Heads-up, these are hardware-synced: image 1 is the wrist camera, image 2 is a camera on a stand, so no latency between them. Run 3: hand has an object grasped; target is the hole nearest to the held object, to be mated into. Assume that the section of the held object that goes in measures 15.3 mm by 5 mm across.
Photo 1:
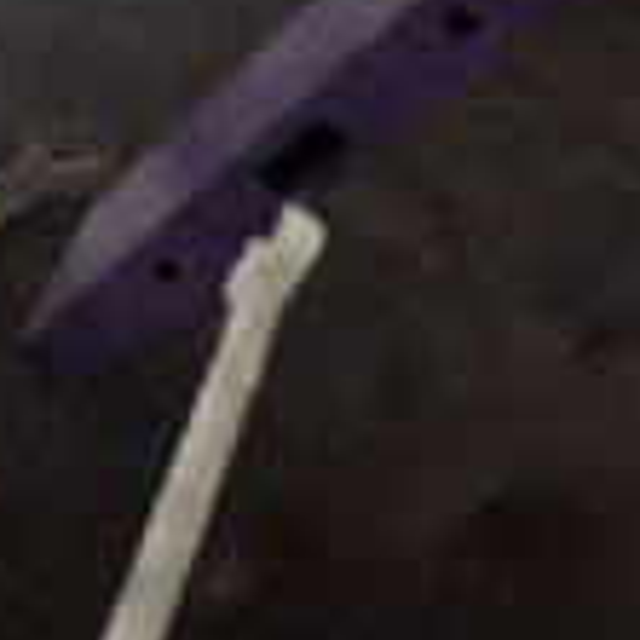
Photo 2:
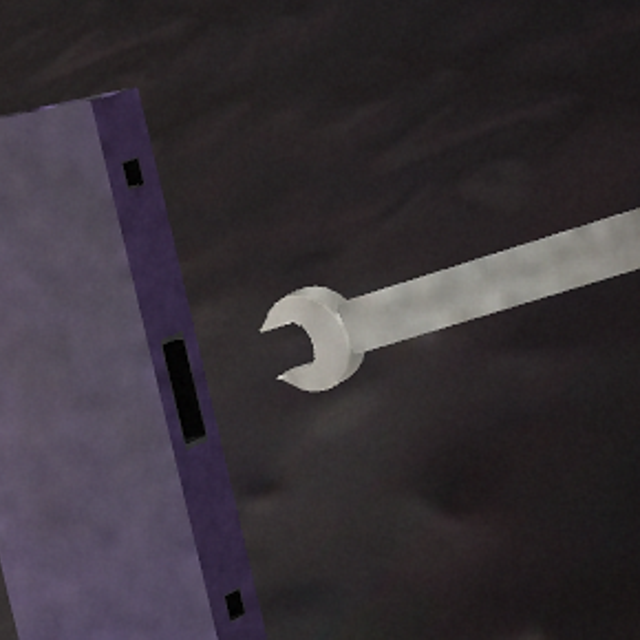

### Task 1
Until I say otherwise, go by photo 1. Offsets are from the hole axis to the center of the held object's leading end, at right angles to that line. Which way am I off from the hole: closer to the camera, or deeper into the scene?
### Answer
Closer to the camera.
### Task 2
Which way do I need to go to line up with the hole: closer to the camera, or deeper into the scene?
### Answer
Deeper into the scene.
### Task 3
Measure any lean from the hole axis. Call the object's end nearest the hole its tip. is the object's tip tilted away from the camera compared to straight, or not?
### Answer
yes
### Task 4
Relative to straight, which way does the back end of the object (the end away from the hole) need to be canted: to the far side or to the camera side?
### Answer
Far side
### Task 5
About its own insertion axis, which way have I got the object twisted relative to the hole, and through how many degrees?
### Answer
Counterclockwise, through 4 degrees.
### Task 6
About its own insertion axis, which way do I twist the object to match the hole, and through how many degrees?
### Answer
Clockwise, through 4 degrees.
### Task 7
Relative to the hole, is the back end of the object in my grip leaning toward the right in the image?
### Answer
Yes
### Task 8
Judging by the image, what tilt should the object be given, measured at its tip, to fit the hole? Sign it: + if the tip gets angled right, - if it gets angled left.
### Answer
2°
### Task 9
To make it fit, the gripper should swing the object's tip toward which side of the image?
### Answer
Right
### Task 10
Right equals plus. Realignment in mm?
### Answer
-1.8 mm
